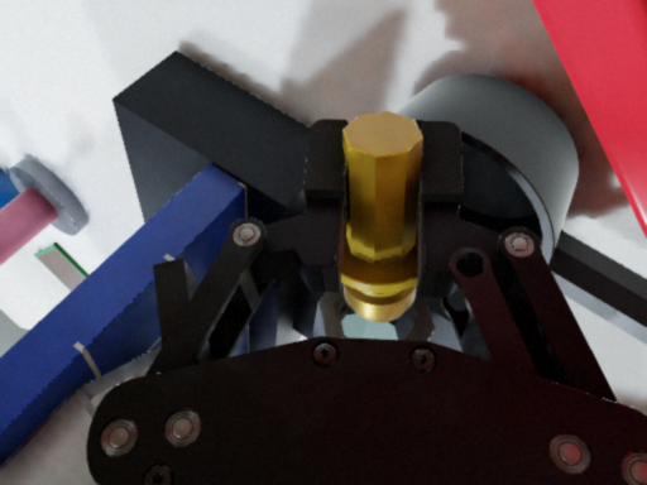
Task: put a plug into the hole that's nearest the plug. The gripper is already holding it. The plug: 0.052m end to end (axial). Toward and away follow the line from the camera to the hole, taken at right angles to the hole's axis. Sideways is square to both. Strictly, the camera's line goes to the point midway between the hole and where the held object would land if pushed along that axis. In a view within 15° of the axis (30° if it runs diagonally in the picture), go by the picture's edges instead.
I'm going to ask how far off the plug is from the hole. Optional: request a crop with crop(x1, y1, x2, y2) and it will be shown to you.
crop(230, 110, 580, 460)
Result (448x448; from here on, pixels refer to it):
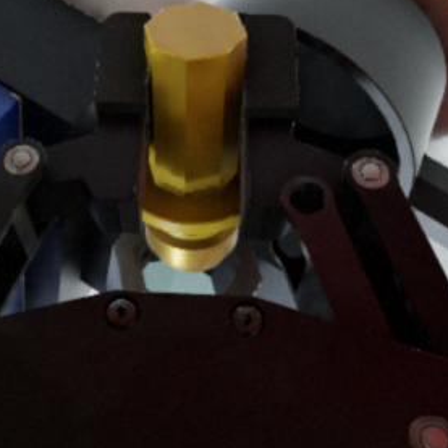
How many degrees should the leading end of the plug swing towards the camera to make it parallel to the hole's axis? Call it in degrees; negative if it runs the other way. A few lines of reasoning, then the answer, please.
Leading end at [191, 244]
50 mm back along its center line: [194, 39]
If it were straight, that would be at [248, 90]
The difference has a component of 38.4 px farther from the camera
At about 4.93 px/mm, that's 38.4 / 4.93 = 7.8 mm
Its tail end leans asin(7.8 / 50) = 9° that way, so its leading end points closer to the camera
Final answer: -9
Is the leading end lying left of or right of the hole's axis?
left
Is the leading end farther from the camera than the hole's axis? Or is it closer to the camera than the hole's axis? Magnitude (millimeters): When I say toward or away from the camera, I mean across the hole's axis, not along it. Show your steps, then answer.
Leading end at [191, 244], hole at [188, 261]
Gap along the axis ≈ 3.6 mm
Pushed straight in, it lands at [188, 252]
Its miss has a component of 8.4 px farther from the camera
Scale that way ≈ 4.31 px/mm
Offset = 8.4 / 4.31 = 1.9 mm
Final answer: farther, 1.9 mm
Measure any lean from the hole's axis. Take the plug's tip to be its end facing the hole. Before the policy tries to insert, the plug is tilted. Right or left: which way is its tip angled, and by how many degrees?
Right, 12 degrees
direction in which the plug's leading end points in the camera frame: [0.05, 0.71, 0.70]
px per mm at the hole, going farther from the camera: 4.3
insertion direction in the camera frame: [-0.09, 0.54, 0.84]
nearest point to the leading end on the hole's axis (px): [191, 253]
